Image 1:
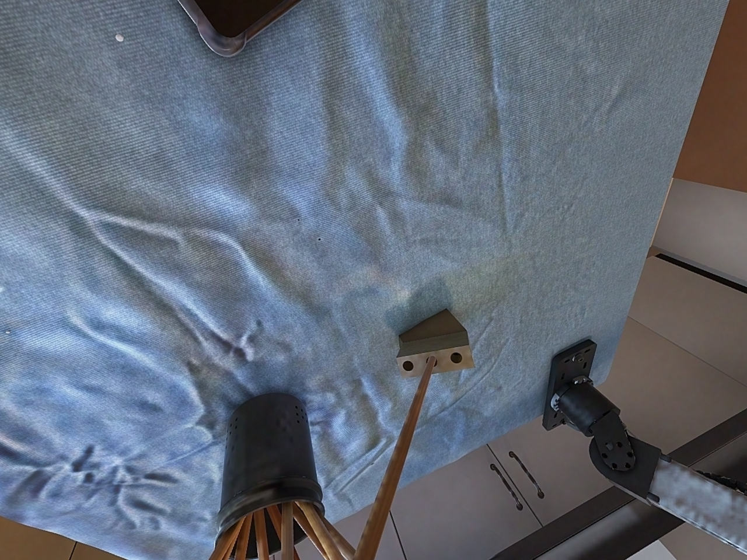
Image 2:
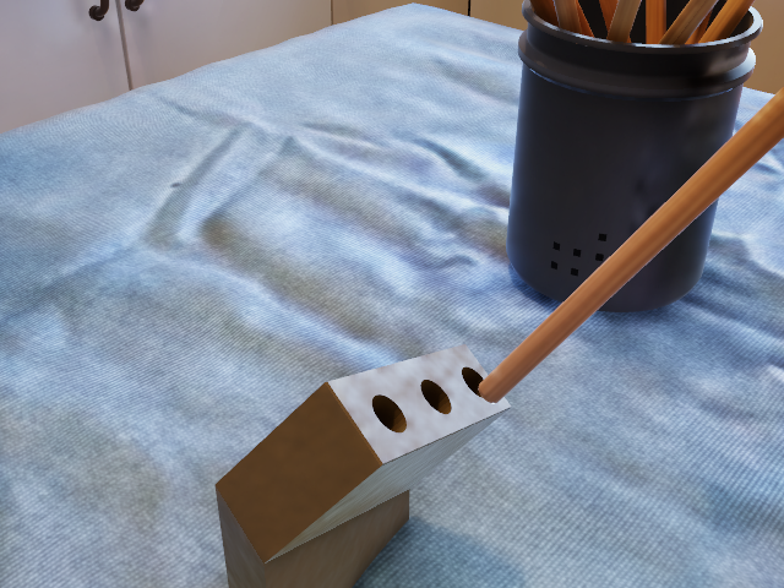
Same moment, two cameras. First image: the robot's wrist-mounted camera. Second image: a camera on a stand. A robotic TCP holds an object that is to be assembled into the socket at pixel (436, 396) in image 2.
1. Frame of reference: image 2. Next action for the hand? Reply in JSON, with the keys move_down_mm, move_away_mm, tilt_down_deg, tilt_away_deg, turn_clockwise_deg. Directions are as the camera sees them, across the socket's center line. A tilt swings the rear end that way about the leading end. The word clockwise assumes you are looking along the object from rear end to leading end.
{"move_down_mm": -6.9, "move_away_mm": 4.7, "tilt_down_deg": 4, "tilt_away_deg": -8, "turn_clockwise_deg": 0}

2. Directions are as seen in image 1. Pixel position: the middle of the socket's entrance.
(431, 362)

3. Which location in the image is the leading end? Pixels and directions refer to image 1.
(432, 358)

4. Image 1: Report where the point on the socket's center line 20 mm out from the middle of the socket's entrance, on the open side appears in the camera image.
(430, 371)

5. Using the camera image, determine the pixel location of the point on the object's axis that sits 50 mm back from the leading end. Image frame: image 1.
(420, 393)

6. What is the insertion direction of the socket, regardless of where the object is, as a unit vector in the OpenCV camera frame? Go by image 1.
[0.25, -0.14, 0.96]

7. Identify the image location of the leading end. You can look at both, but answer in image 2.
(484, 396)

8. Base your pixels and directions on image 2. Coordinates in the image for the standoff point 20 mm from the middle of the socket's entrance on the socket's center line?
(497, 345)

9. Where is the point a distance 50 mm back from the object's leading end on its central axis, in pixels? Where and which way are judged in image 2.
(654, 235)

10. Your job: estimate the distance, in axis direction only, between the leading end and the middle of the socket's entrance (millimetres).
11.8 mm

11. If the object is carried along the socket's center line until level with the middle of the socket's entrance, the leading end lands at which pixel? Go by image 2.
(448, 426)

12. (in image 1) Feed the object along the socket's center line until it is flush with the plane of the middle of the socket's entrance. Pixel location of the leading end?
(433, 353)

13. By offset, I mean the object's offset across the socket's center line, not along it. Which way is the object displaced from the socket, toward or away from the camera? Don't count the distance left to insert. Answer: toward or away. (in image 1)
toward

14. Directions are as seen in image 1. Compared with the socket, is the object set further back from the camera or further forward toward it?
Further forward
